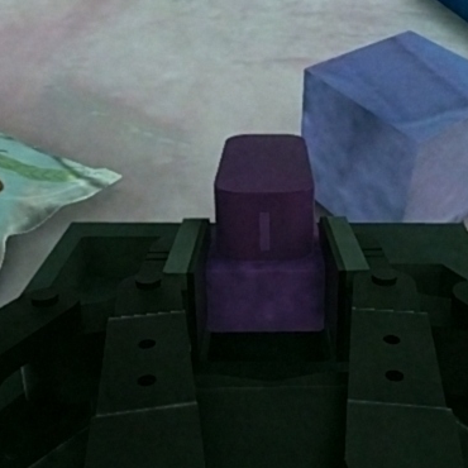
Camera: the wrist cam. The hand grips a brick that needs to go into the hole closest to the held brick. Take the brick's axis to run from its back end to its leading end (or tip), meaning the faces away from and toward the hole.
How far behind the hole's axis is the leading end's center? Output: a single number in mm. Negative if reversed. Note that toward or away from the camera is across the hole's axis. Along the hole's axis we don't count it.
1.8
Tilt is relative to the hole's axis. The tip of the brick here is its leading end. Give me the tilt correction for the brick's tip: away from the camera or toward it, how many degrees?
Away from the camera, 4°
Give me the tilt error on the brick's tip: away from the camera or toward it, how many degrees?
Toward the camera, 4°
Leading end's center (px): (266, 274)
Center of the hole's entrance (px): (265, 288)
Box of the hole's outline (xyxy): [194, 236, 331, 361]
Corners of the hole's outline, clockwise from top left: (218, 236), (315, 236), (331, 361), (194, 361)
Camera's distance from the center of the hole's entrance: 18.4 cm
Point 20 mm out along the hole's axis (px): (265, 229)
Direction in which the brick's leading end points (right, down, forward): [0.01, 0.94, 0.34]
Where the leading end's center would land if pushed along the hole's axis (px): (266, 285)
